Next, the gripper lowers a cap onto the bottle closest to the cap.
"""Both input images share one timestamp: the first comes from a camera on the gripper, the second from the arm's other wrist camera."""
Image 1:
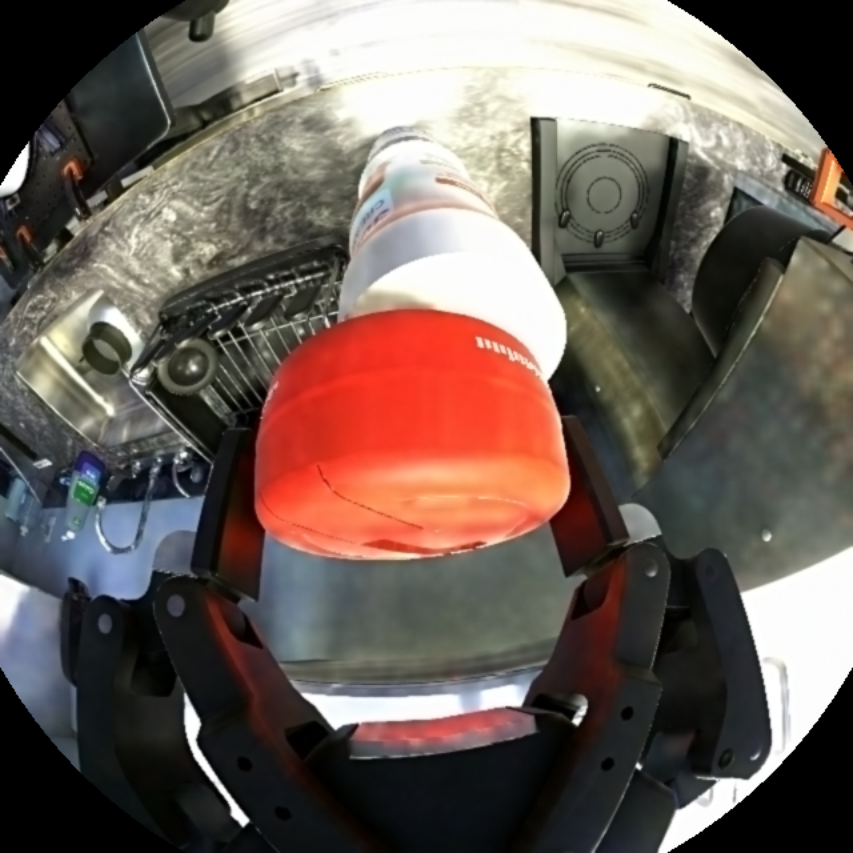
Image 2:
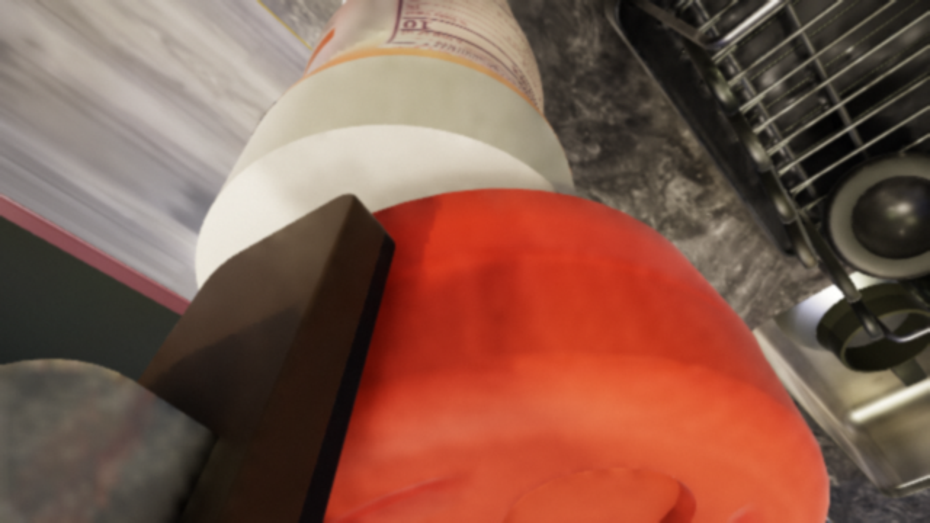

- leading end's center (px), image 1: (405, 418)
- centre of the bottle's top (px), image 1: (452, 364)
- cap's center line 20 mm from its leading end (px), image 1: (411, 488)
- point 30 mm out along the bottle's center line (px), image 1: (472, 458)
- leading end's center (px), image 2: (483, 385)
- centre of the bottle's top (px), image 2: (400, 304)
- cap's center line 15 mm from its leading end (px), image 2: (496, 466)
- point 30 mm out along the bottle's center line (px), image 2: (381, 461)
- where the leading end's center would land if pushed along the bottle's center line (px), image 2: (480, 334)
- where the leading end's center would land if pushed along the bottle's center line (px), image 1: (403, 385)

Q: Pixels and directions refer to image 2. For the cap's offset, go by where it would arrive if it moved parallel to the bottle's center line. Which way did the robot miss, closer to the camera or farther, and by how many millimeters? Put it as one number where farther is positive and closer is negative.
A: +6.8 mm

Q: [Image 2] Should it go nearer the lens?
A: Yes

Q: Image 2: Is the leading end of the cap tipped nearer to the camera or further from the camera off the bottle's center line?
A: further

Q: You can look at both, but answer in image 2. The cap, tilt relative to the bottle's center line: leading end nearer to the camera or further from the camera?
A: further

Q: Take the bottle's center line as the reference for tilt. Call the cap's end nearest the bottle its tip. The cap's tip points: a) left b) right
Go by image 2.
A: a

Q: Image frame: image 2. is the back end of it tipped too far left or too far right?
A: right

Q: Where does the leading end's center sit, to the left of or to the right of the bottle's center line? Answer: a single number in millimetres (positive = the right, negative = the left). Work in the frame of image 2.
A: 14.3

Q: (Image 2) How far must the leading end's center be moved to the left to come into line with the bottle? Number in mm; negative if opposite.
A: 14.3

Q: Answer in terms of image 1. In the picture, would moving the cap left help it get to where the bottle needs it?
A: No

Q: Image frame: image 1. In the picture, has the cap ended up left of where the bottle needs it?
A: Yes

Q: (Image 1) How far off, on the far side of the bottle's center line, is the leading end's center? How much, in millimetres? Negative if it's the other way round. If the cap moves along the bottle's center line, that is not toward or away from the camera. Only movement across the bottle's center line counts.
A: 5.5

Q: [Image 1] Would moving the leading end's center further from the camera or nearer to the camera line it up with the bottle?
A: nearer
